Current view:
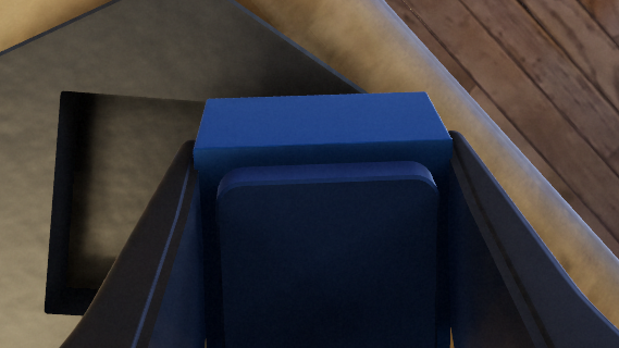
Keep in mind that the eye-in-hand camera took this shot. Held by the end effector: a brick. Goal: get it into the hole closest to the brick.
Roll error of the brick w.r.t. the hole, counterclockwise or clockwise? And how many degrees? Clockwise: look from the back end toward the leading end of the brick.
Counterclockwise, 6.5°

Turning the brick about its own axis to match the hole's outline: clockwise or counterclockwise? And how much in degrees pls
Clockwise, 6.5°

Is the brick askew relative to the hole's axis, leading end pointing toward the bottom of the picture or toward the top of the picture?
Up

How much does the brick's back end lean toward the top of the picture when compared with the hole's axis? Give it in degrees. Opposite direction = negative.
-14.4

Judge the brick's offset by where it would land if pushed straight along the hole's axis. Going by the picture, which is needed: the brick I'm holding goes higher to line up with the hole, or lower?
lower

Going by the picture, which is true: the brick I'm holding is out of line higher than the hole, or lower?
higher
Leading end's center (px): [320, 196]
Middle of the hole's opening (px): [164, 209]
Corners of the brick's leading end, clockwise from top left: [206, 98], [428, 90], [425, 287], [217, 296]
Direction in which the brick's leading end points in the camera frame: [-0.06, -0.24, 0.97]

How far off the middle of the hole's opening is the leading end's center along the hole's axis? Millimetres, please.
Can't tell exactly from nearly end-on: roughly 10 to 25 mm. A look from the side would settle it.
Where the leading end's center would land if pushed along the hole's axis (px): [315, 180]
